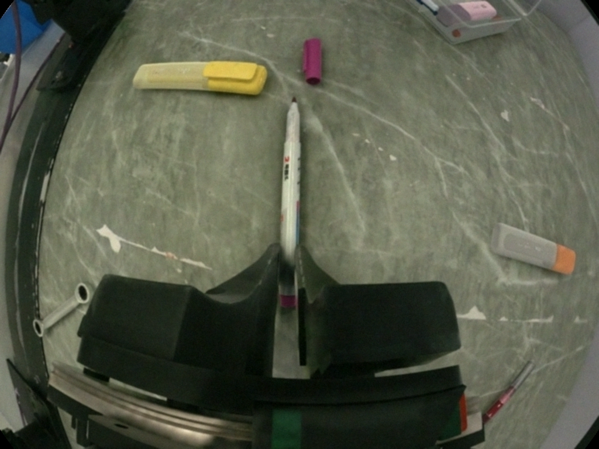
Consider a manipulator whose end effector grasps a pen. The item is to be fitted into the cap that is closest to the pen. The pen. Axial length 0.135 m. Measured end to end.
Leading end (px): (294, 97)
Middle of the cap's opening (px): (313, 81)
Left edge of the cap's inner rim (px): (306, 80)
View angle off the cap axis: 54.5°
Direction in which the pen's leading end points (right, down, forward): [0.03, -1.00, 0.06]
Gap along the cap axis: 17.2 mm
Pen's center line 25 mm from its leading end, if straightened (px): (292, 129)
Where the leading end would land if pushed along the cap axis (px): (295, 77)
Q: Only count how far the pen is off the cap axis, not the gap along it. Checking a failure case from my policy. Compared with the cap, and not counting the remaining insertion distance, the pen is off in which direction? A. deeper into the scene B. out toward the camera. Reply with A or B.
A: B
